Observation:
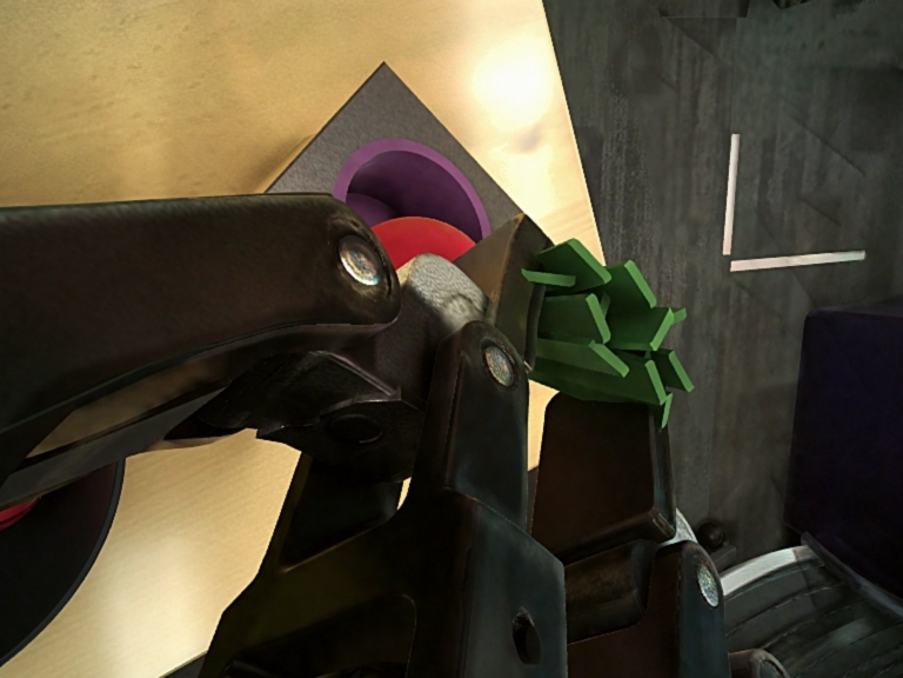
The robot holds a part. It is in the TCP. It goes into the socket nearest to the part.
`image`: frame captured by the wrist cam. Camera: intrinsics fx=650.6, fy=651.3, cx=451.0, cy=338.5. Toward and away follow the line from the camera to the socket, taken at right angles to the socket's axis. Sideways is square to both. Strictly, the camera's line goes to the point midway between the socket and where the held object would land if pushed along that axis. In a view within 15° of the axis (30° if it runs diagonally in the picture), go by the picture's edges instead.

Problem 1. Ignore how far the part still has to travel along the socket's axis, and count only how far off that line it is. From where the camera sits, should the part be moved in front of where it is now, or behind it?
behind
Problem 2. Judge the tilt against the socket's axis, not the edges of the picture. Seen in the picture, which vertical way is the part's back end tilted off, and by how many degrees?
Down, 8.7°
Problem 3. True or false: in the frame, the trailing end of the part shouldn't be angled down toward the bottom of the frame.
True
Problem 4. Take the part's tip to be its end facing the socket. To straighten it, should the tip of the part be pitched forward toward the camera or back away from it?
The tip should be pitched forward toward the camera.
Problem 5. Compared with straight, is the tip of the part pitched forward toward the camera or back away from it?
The tip is pitched back away from the camera.
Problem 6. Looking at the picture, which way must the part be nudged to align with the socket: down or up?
Up
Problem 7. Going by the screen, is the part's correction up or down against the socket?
The correction is up on the screen.
